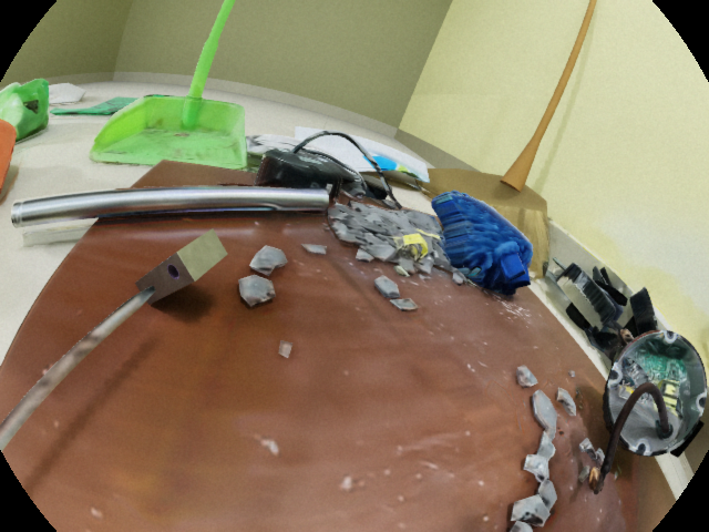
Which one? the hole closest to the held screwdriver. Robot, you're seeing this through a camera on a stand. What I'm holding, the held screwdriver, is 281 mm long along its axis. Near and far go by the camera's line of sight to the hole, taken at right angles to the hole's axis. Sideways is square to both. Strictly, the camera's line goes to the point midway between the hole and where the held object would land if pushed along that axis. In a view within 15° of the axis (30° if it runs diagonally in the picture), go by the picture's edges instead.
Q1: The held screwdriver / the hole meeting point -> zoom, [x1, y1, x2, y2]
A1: [70, 240, 190, 360]
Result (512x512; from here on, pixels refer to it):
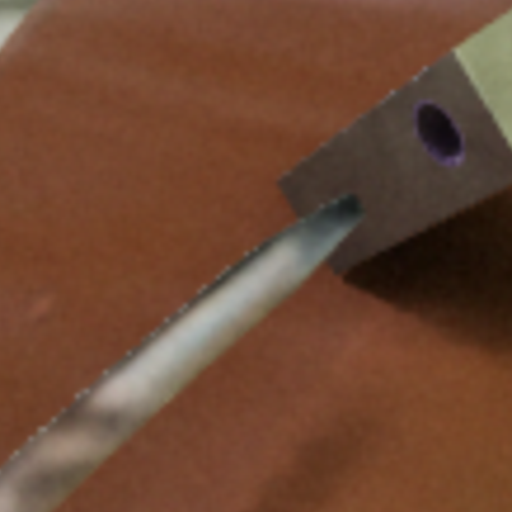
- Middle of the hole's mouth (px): [438, 134]
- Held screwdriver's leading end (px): [355, 204]
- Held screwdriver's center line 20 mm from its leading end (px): [226, 317]
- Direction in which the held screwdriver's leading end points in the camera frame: [0.22, -0.49, 0.84]
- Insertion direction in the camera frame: [0.19, -0.47, 0.86]
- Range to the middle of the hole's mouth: 14.7 cm
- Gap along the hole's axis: 1.7 cm
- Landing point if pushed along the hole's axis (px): [455, 124]
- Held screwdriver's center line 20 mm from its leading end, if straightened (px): [226, 314]
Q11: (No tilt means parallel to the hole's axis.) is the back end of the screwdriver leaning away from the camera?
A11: yes
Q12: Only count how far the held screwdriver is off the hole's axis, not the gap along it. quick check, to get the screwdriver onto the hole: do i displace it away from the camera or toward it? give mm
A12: away from the camera, 4 mm
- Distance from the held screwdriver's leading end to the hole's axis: 0.4 cm
